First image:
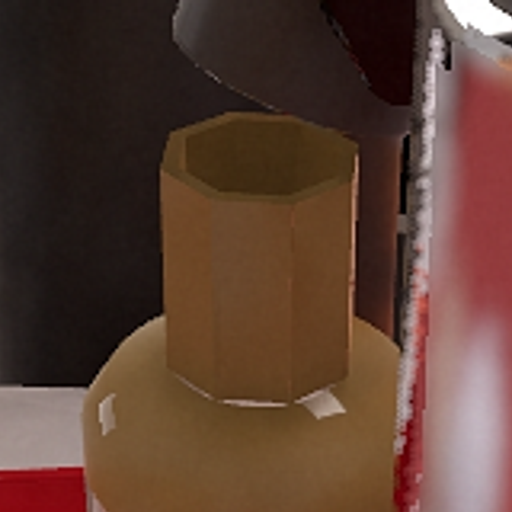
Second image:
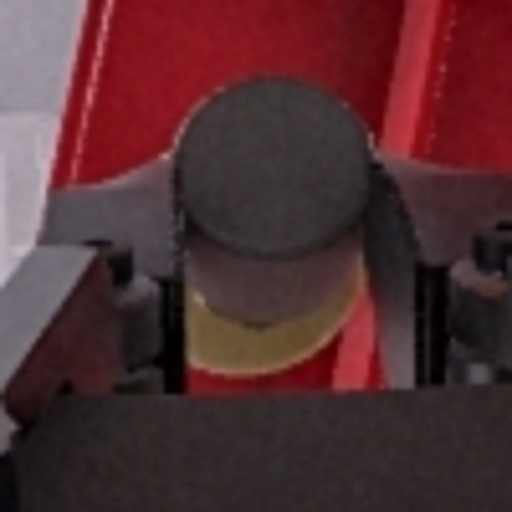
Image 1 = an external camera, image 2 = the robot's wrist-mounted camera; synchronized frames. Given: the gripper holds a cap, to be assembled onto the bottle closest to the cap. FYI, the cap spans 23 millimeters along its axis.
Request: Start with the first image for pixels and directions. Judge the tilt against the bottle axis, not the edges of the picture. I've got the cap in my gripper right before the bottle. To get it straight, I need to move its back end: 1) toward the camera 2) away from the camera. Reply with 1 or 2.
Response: 1
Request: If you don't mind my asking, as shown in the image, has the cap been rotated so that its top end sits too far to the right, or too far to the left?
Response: Its top end sits 20° too far to the right.
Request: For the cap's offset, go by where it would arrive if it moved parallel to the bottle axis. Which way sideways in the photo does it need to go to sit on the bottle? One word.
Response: left
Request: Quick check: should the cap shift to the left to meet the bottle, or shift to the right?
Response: It should shift to the left.
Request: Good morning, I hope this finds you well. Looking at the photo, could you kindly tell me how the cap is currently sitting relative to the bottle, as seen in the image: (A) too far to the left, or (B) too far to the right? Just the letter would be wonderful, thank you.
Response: B
